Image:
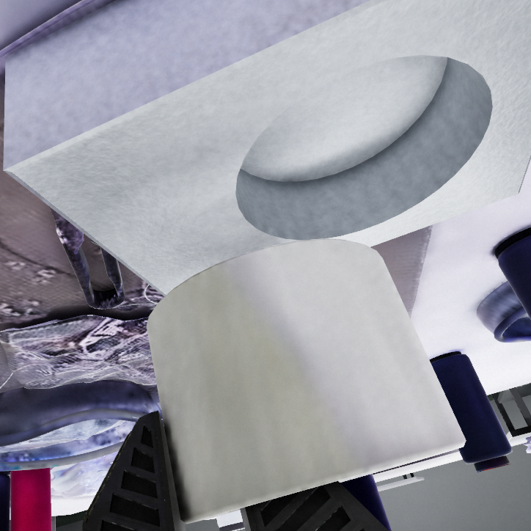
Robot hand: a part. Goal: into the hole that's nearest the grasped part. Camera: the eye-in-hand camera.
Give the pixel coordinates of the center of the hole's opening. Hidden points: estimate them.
(360, 167)
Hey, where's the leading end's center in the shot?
(265, 302)
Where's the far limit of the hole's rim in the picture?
(369, 227)
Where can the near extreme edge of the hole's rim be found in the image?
(345, 72)
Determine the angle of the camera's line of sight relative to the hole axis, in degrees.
56°
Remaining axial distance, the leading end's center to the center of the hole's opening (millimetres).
24.3 mm
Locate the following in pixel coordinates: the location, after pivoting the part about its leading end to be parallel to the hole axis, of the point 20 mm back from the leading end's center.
(285, 373)
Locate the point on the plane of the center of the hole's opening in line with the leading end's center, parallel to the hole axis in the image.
(244, 229)
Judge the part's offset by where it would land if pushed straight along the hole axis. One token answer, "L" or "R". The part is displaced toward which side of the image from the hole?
L
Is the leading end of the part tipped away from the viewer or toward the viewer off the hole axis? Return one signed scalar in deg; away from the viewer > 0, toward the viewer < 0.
-2
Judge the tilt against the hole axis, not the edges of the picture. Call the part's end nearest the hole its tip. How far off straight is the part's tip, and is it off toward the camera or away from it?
2°, toward the camera
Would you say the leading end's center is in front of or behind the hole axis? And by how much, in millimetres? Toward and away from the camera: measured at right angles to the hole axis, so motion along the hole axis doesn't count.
Behind, 8.0 mm
